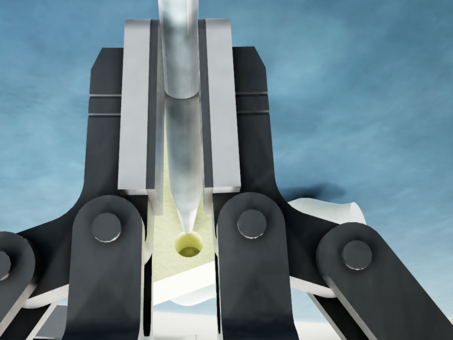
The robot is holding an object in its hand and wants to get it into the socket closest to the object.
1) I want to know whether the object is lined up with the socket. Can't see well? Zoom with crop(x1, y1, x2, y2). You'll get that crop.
crop(110, 160, 240, 290)
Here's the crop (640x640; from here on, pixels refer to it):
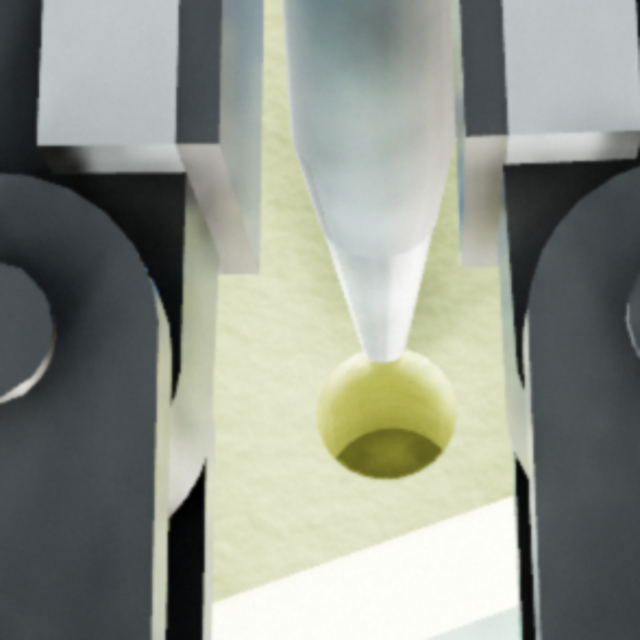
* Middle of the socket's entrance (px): [386, 412]
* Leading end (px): [383, 344]
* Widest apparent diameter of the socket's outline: 142 px
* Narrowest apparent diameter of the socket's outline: 132 px
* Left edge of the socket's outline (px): [315, 417]
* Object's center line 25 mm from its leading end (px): [372, 74]
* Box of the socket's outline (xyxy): [316, 347, 457, 479]
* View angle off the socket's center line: 21 degrees
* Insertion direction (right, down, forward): [-0.04, 0.49, 0.87]
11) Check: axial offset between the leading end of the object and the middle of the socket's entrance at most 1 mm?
Yes
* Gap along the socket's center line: 1 mm
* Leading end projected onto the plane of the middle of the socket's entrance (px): [384, 350]
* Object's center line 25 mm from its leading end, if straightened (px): [373, 168]
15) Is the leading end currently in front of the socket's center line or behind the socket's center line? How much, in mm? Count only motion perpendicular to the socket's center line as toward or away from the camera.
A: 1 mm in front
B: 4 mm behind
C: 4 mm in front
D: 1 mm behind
B
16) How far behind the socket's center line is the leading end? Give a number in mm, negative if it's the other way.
+4
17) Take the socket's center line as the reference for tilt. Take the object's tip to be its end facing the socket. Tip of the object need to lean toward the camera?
No
